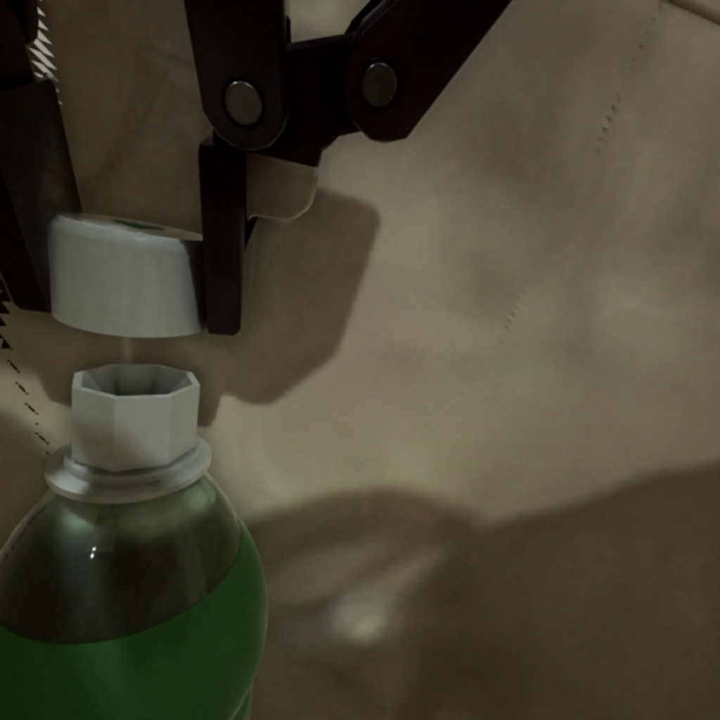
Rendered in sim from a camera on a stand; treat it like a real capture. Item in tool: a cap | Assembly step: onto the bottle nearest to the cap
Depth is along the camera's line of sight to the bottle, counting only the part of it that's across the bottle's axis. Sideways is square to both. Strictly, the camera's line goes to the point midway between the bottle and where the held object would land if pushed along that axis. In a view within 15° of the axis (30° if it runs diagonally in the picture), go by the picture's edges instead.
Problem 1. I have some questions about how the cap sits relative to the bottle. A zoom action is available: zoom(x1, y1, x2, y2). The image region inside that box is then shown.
zoom(10, 170, 280, 440)
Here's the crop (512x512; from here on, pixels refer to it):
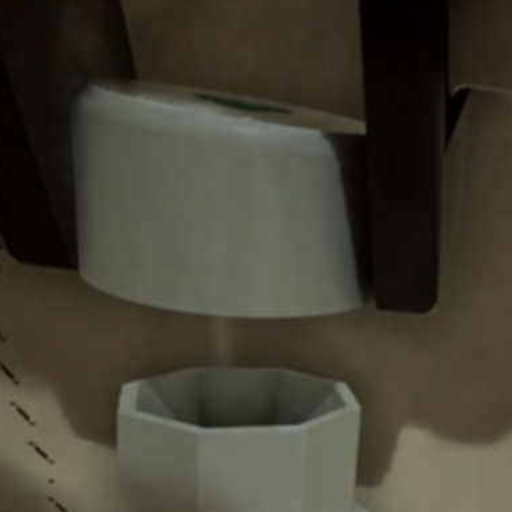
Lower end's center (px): (245, 275)
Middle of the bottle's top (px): (246, 395)
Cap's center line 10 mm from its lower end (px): (247, 189)
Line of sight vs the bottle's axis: 71°
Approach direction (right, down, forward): [-0.18, 0.96, 0.22]
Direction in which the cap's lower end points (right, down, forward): [-0.21, 0.93, 0.32]
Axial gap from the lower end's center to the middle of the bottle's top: 13 mm
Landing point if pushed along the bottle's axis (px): (240, 380)
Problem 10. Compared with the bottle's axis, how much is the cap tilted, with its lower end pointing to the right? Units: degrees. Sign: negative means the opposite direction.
1
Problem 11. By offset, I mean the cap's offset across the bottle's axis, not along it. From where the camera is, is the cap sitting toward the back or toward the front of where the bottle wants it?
back
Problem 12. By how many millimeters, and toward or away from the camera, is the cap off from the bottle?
6 mm away from the camera.
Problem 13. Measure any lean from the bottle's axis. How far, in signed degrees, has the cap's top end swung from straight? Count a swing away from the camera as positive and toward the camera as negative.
-6°
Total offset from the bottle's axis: 6 mm
